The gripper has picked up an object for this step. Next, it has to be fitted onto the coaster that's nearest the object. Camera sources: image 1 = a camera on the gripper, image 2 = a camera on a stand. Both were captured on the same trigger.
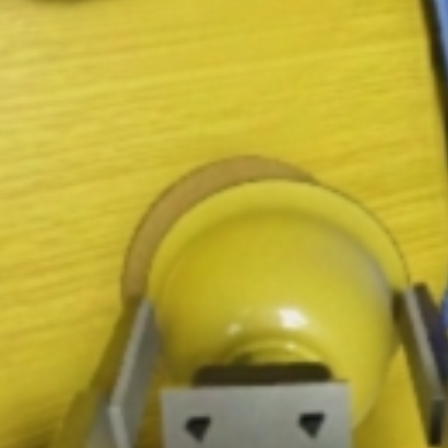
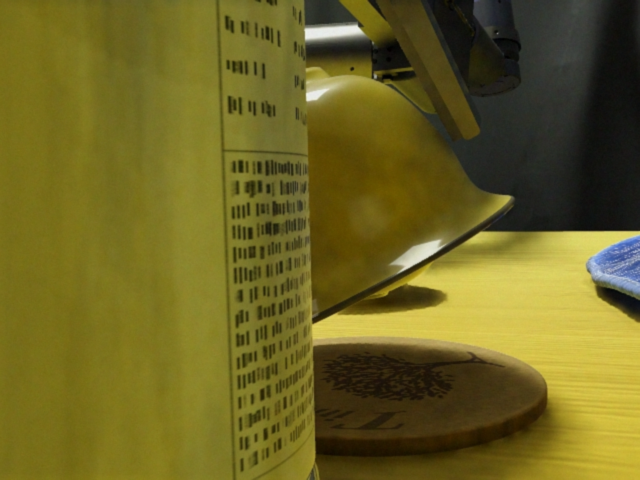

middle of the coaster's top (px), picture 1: (249, 283)
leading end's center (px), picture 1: (277, 305)
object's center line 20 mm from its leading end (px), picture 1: (276, 333)
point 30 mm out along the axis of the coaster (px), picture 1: (283, 306)
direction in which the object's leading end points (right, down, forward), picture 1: [0.02, -0.40, 0.92]
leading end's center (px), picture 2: (363, 277)
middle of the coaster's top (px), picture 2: (368, 373)
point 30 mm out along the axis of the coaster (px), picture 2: (366, 267)
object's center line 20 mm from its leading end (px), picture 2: (330, 213)
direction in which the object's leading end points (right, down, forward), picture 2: [0.46, 0.89, 0.02]
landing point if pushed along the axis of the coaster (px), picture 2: (365, 373)
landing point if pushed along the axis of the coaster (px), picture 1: (247, 285)

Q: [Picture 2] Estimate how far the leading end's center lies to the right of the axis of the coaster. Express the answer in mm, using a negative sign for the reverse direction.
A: -0.9

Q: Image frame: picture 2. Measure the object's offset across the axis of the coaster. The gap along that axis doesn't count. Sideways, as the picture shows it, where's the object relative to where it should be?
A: Too far left

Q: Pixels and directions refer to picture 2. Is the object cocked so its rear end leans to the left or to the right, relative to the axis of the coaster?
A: left

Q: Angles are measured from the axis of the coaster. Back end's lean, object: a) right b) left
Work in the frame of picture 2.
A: b

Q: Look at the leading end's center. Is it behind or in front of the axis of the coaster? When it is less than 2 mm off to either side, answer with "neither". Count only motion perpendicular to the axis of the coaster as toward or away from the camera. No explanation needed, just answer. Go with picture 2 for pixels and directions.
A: neither

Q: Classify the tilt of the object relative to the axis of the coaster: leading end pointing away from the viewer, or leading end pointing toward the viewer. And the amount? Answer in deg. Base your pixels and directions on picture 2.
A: 2° toward

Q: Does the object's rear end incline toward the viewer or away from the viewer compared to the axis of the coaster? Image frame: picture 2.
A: away

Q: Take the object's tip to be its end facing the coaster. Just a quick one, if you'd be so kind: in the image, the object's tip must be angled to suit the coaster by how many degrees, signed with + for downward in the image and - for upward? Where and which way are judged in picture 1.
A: +8°

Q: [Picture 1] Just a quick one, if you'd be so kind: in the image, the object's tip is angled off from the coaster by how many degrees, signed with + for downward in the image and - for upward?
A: -8°
